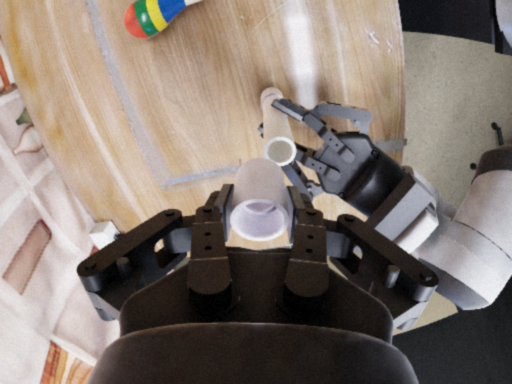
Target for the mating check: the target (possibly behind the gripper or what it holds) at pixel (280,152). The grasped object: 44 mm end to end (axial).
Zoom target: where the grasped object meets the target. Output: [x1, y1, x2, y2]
[190, 120, 340, 270]
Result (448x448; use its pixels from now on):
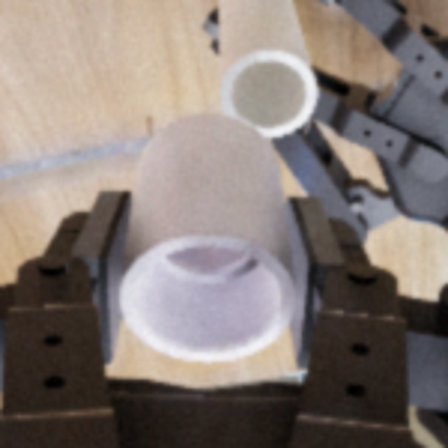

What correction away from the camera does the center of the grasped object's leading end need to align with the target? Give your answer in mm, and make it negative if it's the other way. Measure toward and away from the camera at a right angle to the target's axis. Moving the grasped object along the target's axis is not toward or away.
-3.5

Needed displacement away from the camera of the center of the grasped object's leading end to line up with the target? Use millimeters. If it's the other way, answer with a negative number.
-3.5

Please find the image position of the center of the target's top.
[268, 95]

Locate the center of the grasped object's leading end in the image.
[209, 175]

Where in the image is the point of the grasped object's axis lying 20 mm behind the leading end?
[208, 227]

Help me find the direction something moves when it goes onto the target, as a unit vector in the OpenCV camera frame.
[0.03, -0.59, 0.81]

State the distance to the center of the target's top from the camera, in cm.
19.8 cm

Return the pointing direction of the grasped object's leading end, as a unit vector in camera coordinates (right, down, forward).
[0.02, -0.60, 0.80]

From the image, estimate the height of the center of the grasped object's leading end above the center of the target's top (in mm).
33.3

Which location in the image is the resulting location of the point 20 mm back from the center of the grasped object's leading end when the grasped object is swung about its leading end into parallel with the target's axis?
[207, 226]

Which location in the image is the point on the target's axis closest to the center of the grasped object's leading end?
[277, 159]

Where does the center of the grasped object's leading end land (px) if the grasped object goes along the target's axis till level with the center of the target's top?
[210, 109]

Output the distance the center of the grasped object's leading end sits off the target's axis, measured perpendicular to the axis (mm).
16.6
